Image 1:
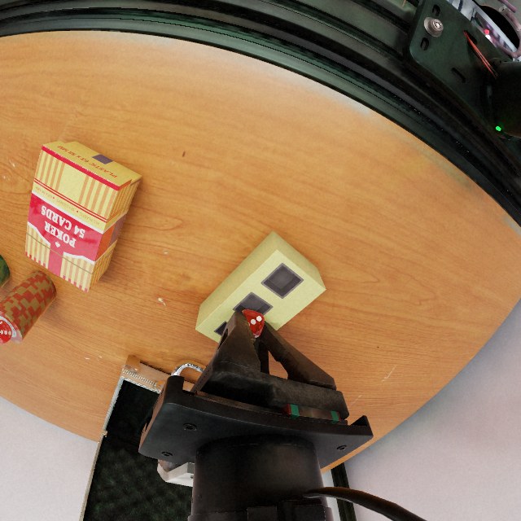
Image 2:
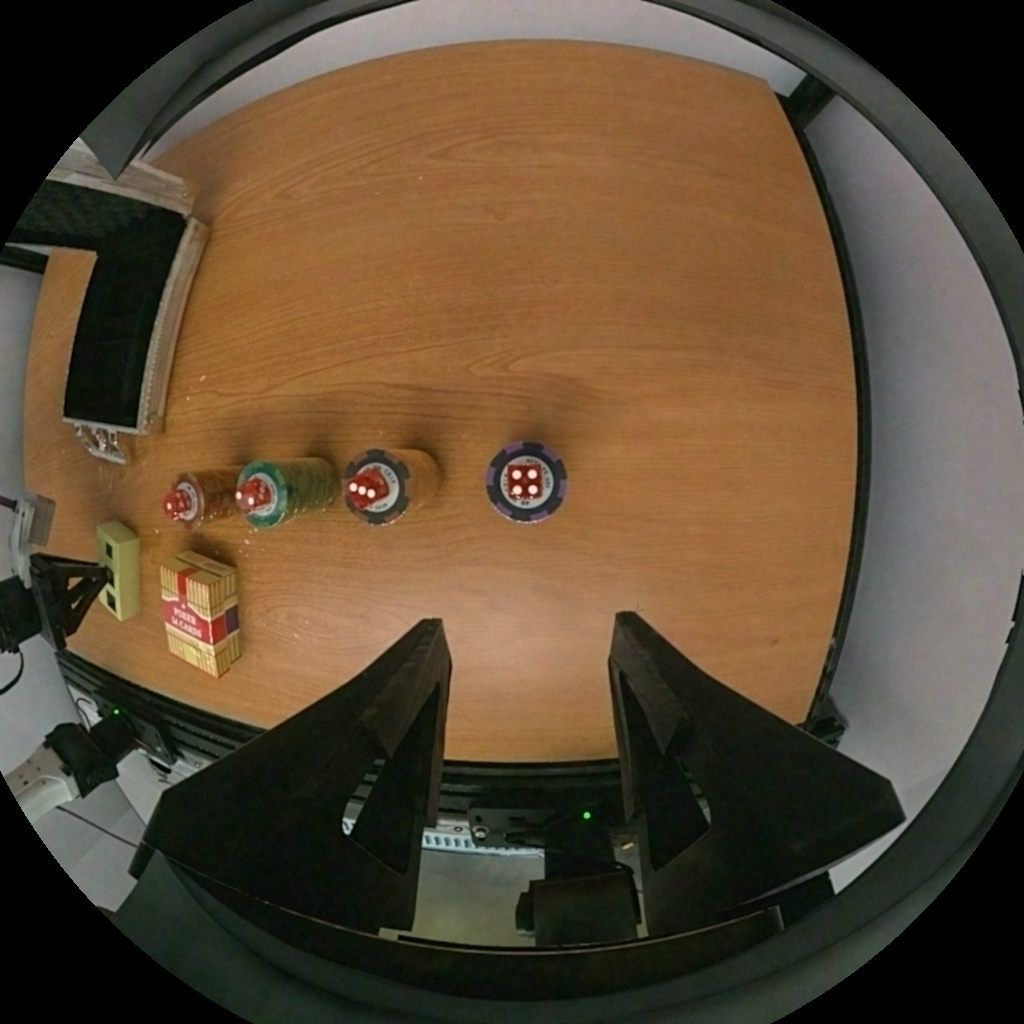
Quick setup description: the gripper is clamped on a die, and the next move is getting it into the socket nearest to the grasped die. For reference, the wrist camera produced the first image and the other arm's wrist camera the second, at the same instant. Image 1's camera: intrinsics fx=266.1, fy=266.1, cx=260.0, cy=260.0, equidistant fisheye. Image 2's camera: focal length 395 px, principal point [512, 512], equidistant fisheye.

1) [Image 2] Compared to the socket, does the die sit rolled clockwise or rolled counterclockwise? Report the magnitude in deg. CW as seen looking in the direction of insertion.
21° counterclockwise
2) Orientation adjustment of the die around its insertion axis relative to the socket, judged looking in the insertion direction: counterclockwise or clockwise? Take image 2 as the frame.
clockwise
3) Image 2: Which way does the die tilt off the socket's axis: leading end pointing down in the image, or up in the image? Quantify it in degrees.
33° down
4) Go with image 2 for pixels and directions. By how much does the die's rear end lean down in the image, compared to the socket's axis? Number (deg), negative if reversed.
-33
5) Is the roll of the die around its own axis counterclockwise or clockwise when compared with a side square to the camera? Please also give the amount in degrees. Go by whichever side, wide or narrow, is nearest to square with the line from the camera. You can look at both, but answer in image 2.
Can't tell exactly from this view: somewhere between 18° clockwise and 13° counterclockwise. I'd look again from closer, or from another side.
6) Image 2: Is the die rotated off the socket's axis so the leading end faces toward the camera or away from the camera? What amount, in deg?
14° away
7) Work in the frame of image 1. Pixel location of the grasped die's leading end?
[252, 313]
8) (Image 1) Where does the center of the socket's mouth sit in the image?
[252, 308]
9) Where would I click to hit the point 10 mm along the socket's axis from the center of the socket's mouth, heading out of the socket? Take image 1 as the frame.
[253, 317]
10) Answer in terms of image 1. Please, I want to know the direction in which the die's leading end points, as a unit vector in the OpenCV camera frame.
[0.24, -0.85, 0.46]
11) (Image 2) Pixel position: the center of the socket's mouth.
[109, 576]
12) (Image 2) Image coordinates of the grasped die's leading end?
[105, 577]
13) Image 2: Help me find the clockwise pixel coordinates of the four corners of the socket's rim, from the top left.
[105, 565], [113, 572], [114, 588], [106, 580]
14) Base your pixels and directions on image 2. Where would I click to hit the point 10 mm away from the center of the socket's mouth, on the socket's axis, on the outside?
[103, 579]
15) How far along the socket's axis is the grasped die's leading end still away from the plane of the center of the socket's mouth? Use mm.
5.7 mm
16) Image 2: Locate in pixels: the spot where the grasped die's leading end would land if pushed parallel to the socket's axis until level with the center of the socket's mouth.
[109, 576]
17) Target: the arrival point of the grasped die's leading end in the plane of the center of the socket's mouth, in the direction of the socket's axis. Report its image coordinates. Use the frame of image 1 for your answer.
[252, 308]
